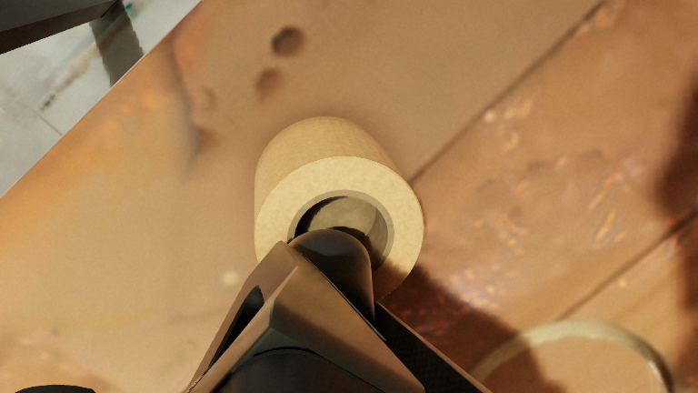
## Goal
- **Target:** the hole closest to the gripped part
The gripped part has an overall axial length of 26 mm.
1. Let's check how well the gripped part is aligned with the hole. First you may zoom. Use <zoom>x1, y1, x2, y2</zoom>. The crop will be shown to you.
<zoom>220, 170, 430, 380</zoom>
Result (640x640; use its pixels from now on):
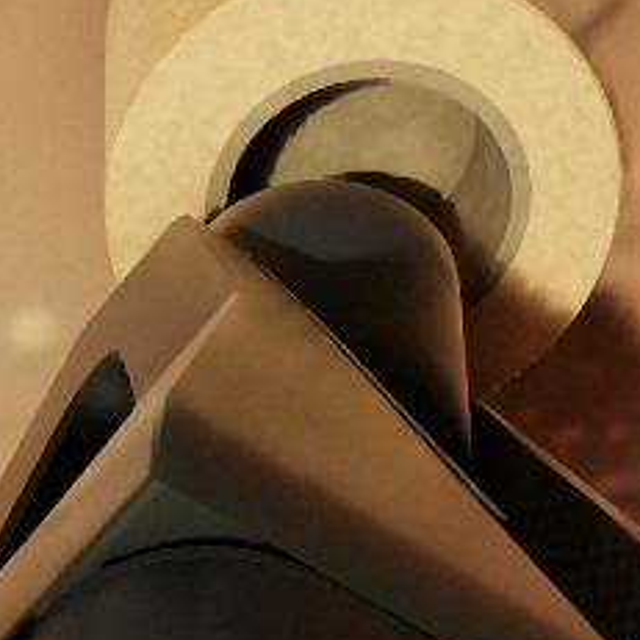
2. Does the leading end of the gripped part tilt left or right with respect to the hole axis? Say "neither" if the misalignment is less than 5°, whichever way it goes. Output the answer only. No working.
Right
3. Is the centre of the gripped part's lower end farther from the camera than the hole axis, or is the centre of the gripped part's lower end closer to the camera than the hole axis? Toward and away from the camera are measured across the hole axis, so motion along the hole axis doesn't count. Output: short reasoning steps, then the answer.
Leading end at [318, 289], hole at [369, 209]
Gap along the axis ≈ 2.7 mm
Pushed straight in, it lands at [315, 274]
Its miss has a component of 47.7 px farther from the camera
Scale that way ≈ 10.74 px/mm
Offset = 47.7 / 10.74 = 4.4 mm
Answer: Farther
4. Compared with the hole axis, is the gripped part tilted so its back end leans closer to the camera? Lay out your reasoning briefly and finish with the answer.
If it were straight, the gripped part would be seen about 29° from end-on
It's seen about 35° from end-on
Its back end leans 35 - 29 = 6° farther from the camera, so its leading end points closer to the camera
Answer: No
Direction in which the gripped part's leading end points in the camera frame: [-0.05, -0.47, 0.88]
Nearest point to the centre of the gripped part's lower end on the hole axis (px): [374, 224]
